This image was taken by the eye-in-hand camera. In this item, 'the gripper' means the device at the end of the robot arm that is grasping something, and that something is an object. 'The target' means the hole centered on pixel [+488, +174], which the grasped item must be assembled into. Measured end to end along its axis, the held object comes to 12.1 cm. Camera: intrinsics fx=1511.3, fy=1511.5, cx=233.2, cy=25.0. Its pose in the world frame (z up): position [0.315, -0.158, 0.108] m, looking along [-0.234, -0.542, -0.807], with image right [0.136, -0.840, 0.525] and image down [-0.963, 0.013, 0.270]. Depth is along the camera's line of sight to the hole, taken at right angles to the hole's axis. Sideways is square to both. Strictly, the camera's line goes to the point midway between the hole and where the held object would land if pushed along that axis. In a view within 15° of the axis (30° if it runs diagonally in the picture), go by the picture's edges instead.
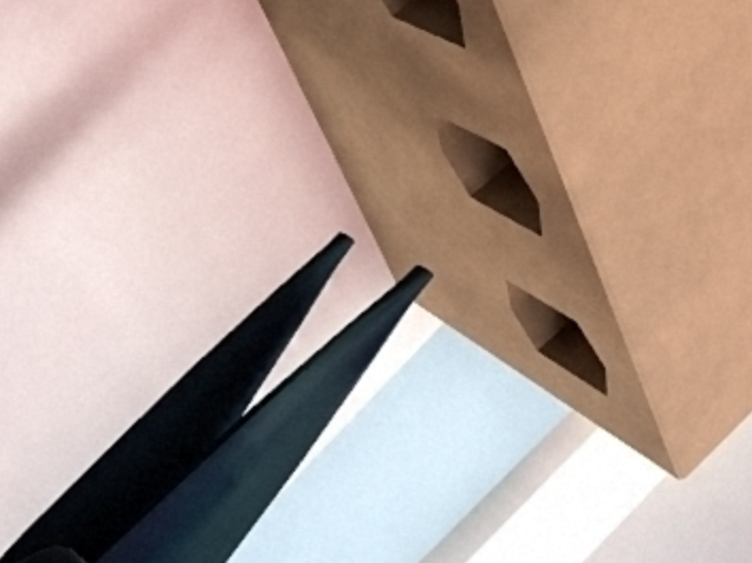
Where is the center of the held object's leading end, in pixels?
(386, 250)
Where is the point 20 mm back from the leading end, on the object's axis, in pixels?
(227, 435)
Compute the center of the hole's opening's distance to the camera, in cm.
14.1 cm
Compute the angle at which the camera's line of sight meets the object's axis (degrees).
74
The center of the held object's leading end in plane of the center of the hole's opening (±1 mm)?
no
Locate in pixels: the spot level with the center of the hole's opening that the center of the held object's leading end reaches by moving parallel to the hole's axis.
(511, 143)
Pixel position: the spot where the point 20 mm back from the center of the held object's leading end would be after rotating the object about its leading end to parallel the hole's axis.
(202, 408)
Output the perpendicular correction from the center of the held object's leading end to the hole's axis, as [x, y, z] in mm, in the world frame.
[-5.4, -4.0, -6.1]
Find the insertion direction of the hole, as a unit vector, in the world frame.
[0.59, -0.81, 0.00]
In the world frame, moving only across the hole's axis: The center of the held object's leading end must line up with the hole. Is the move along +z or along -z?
-z
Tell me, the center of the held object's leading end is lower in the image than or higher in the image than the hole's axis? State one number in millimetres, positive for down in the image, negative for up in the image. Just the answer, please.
-0.7
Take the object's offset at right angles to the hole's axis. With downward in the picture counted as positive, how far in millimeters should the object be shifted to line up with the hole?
+0.7 mm
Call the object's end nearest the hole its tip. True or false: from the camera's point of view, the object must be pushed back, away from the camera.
True
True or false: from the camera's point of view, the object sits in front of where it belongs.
True
